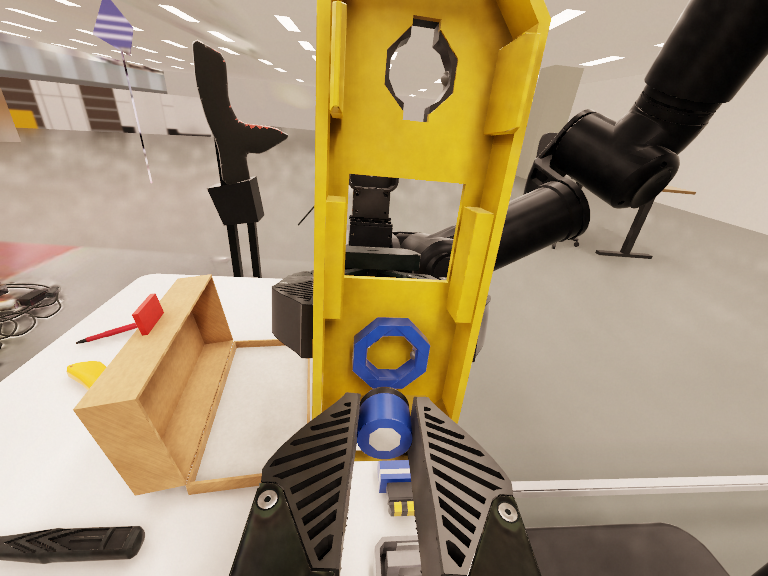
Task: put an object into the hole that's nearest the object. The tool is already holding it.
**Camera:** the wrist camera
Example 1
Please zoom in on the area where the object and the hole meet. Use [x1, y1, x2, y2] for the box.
[270, 290, 440, 460]
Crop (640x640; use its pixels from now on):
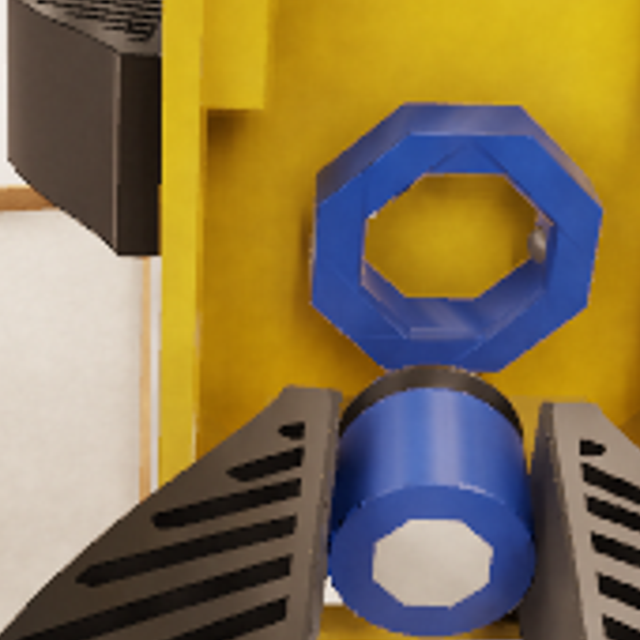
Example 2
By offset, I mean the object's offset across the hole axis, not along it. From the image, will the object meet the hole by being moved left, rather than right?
No
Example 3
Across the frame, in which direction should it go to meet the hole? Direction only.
right
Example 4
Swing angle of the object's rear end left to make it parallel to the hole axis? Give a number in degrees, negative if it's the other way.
-6
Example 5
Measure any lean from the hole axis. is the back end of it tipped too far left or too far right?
left
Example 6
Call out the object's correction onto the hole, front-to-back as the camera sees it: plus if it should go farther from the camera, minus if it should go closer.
-11.5 mm
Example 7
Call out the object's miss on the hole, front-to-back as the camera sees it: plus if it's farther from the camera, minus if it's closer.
+11.5 mm
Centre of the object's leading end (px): [429, 428]
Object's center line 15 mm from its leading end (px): [431, 529]
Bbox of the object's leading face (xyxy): [340, 357, 517, 495]
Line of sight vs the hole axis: 36°
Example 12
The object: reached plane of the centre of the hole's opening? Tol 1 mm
No
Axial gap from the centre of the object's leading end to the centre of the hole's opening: 15.7 mm
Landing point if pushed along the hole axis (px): [415, 342]
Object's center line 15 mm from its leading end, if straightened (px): [445, 527]
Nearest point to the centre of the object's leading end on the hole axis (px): [474, 339]
